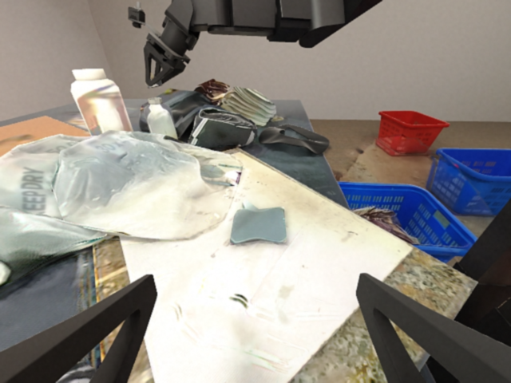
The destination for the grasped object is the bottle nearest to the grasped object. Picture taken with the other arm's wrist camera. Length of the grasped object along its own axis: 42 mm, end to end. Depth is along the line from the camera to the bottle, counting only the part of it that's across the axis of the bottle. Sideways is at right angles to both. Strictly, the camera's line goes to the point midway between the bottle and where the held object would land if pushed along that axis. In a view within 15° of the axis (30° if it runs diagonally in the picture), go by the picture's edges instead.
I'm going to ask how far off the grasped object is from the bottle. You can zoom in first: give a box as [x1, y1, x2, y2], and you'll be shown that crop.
[120, 20, 220, 120]
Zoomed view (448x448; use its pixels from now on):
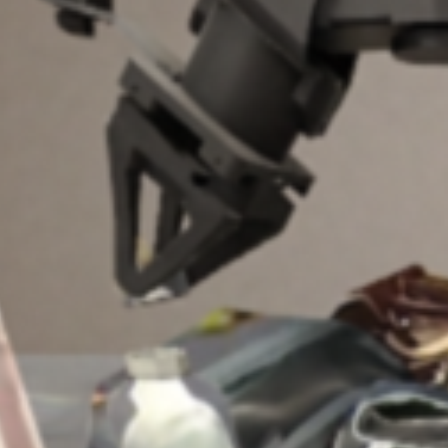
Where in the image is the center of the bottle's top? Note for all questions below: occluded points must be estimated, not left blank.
[155, 353]
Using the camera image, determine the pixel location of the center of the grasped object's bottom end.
[157, 300]
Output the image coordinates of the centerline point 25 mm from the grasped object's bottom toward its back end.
[139, 250]
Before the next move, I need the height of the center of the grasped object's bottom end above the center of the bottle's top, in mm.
25 mm
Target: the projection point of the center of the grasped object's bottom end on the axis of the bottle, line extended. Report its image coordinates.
[142, 304]
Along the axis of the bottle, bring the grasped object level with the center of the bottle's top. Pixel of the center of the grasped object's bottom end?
[169, 347]
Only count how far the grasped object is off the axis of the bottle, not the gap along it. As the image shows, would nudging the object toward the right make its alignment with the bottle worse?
Yes
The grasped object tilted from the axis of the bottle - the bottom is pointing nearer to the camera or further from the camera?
nearer
